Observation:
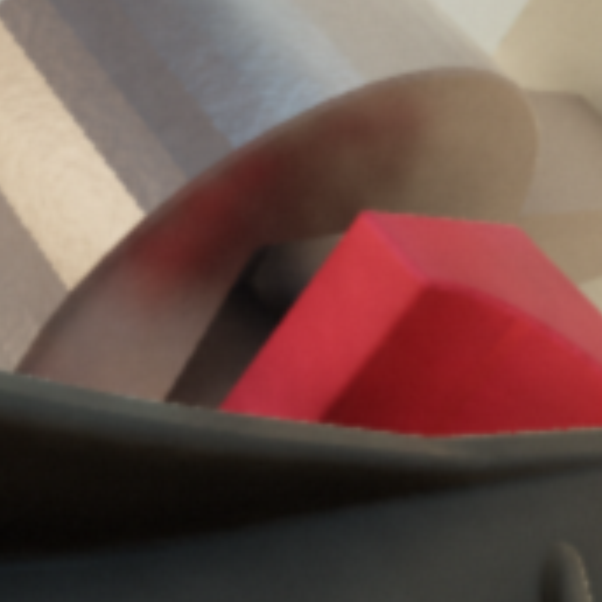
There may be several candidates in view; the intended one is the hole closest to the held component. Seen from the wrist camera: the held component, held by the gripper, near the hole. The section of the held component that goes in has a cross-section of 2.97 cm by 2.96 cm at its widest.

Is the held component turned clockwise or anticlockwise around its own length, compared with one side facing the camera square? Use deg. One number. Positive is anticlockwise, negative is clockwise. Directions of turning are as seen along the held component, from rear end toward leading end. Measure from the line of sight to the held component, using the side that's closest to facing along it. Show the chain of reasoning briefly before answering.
Across its leading end, its midline runs from (296, 410) to (445, 214)
Square to the camera, that would run from (262, 404) to (472, 230)
So it's rolled about 28° anticlockwise
So: 28
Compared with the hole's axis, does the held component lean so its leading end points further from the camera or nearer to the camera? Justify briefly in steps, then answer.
If it were straight, the held component would be seen about 69° from end-on
It's seen about 65° from end-on
Its rear end leans 69 - 65 = 4° nearer to the camera, so its leading end points further from the camera
So: Further
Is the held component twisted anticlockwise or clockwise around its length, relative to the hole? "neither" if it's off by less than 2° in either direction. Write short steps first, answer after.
Across its leading end, its midline runs from (296, 410) to (445, 214)
Matched to the hole, that would run from (309, 407) to (432, 214)
So it's rolled about 9° clockwise
So: Clockwise
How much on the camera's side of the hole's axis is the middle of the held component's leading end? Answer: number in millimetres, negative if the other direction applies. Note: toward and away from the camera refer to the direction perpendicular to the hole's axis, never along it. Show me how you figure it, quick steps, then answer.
Leading end at (367, 316), hole at (294, 322)
Gap along the axis ≈ 8.8 mm
Pushed straight in, it lands at (321, 259)
Its miss has a component of 32.3 px nearer to the camera
Scale that way ≈ 3.56 px/mm
Offset = 32.3 / 3.56 = 9.1 mm
So: 9.1
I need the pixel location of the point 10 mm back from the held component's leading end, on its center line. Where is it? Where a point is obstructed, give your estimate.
(422, 383)
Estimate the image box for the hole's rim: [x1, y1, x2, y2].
[144, 218, 436, 432]
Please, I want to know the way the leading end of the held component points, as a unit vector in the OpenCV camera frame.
[-0.58, -0.68, 0.45]
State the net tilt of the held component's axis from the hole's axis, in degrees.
4
